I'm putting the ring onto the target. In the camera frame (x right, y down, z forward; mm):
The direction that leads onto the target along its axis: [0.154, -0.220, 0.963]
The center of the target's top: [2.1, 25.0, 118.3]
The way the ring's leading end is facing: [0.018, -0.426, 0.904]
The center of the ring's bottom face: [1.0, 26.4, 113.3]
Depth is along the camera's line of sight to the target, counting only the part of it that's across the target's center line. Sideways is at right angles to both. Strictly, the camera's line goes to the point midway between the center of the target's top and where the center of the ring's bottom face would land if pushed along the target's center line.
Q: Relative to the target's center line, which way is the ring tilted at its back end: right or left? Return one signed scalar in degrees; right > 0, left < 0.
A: +11

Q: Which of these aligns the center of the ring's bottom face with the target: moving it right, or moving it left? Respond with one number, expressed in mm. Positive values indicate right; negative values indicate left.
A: +0.2

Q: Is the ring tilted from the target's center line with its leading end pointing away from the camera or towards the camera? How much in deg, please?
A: towards, 10 degrees

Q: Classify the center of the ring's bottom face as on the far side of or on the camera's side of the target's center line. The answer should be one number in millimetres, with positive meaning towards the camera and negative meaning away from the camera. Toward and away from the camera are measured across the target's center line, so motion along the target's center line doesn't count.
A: -0.3
